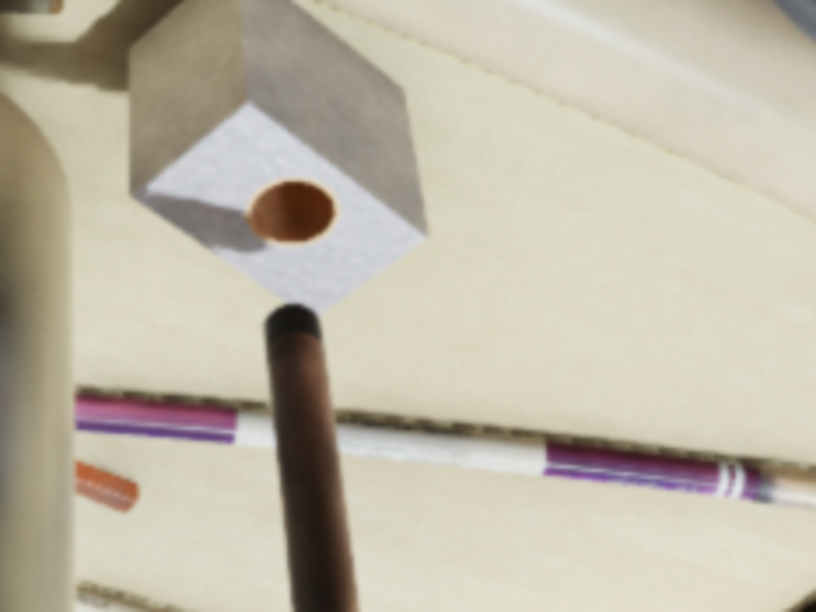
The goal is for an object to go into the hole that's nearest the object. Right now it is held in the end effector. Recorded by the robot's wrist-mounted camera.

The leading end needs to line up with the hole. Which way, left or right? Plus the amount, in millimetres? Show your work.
Leading end at [291, 322], hole at [293, 212]
Gap along the axis ≈ 18.1 mm
Pushed straight in, it lands at [283, 232]
Its miss has a component of 11.4 px left
Scale that way ≈ 7.12 px/mm
Offset = 11.4 / 7.12 = 1.6 mm
So: right, 1.6 mm

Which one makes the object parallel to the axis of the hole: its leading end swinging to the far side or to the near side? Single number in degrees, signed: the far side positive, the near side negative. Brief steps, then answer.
Leading end at [291, 322]
30 mm back along its center line: [310, 479]
If it were straight, that would be at [304, 492]
The difference has a component of 11.4 px to the near side
At about 5.17 px/mm, that's 11.4 / 5.17 = 2.2 mm
Its tail end leans asin(2.2 / 30) = 4° that way, so its leading end points to the far side
So: -4

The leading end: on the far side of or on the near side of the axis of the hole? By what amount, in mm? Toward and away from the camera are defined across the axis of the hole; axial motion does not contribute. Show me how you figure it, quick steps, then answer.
Leading end at [291, 322], hole at [293, 212]
Gap along the axis ≈ 18.1 mm
Pushed straight in, it lands at [283, 232]
Its miss has a component of 19.5 px to the far side
Scale that way ≈ 5.24 px/mm
Offset = 19.5 / 5.24 = 3.7 mm
So: far side, 3.7 mm

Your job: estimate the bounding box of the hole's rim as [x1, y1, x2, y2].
[251, 181, 335, 242]

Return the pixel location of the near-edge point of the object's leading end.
[289, 300]
